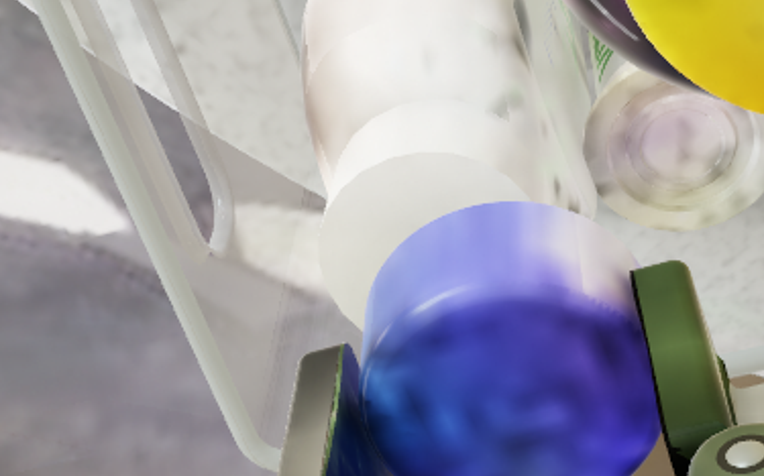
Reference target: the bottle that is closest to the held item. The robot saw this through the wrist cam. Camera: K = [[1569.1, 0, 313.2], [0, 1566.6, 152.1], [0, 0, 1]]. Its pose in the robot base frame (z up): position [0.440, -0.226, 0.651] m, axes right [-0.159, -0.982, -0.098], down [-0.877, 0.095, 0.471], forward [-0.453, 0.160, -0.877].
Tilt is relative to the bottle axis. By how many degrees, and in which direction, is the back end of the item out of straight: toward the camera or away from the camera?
5°, away from the camera
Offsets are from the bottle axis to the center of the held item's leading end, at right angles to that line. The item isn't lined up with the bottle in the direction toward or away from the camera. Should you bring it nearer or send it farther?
Farther
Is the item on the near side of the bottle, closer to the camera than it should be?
Yes
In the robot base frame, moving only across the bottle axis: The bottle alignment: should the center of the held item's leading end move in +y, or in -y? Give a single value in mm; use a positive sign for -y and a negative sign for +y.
-12
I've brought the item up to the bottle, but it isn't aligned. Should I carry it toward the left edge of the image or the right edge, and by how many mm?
The left edge, 11 mm
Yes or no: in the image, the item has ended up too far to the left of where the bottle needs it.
No
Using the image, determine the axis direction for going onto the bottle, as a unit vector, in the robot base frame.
[0.00, 0.00, -1.00]
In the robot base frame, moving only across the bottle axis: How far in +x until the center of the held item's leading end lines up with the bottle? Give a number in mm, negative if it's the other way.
-7
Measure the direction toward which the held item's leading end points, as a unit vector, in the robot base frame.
[0.10, 0.03, -0.99]
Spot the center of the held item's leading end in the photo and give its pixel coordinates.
[508, 323]
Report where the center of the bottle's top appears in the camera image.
[434, 257]
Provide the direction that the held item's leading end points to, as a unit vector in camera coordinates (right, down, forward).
[0.06, -0.55, 0.83]
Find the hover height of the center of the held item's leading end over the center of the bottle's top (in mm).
29 mm
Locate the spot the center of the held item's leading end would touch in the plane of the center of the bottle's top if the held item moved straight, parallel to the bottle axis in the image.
[506, 211]
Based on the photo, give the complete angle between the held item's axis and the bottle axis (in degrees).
6 degrees
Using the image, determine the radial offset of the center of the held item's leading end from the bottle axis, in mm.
14 mm
